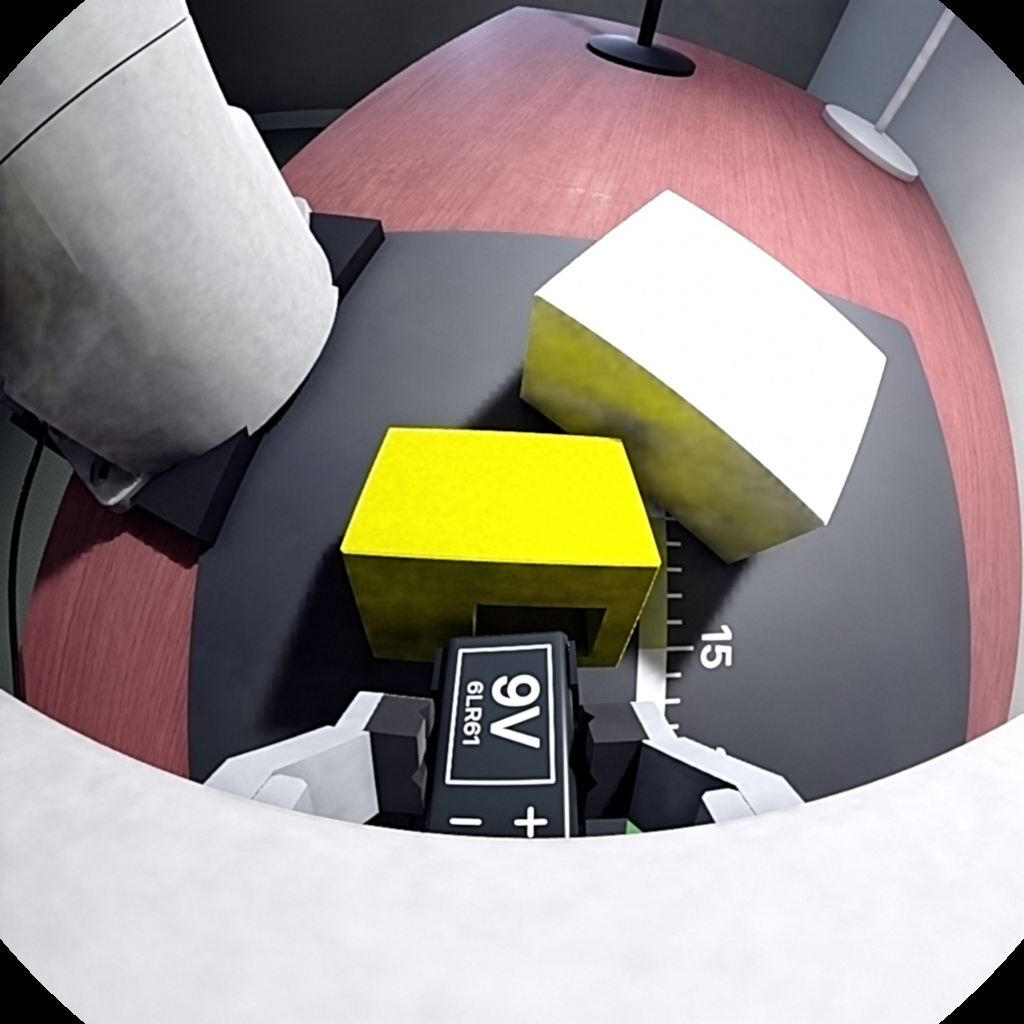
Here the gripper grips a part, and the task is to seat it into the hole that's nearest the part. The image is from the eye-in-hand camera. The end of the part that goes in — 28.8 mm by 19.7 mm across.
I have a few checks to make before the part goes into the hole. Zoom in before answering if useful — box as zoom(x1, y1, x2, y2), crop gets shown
zoom(320, 490, 760, 930)
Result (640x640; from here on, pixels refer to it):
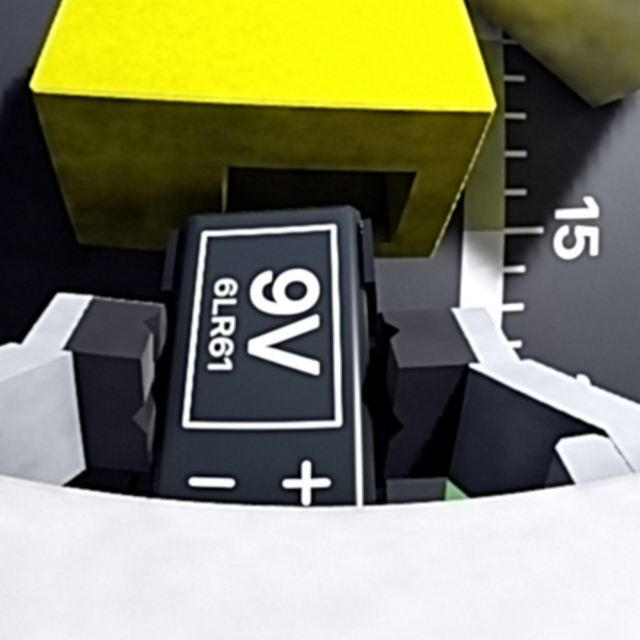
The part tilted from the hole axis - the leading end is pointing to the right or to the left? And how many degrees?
right, 1°
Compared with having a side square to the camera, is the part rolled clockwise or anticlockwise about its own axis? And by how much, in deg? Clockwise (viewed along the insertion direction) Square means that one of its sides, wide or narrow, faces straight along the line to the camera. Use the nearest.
anticlockwise, 9°
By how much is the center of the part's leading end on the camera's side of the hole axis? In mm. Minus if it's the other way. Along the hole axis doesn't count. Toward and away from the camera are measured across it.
3.1
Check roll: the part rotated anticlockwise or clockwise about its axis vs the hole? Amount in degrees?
anticlockwise, 11°
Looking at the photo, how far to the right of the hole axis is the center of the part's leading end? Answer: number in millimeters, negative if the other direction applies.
-5.7
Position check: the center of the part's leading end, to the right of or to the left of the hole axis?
left
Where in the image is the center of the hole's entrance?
(314, 208)
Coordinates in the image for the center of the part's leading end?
(279, 235)
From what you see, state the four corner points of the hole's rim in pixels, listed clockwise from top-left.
(222, 165), (417, 171), (392, 243), (223, 238)
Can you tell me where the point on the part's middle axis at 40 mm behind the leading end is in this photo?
(272, 490)
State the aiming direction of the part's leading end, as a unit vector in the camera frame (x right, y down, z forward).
[0.02, -0.65, 0.76]
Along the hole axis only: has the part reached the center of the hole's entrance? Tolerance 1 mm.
no
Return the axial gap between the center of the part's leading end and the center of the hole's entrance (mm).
7.2 mm
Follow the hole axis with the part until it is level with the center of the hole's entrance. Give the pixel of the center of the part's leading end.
(279, 198)
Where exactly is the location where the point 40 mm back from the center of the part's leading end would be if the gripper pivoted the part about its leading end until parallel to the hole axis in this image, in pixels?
(277, 490)
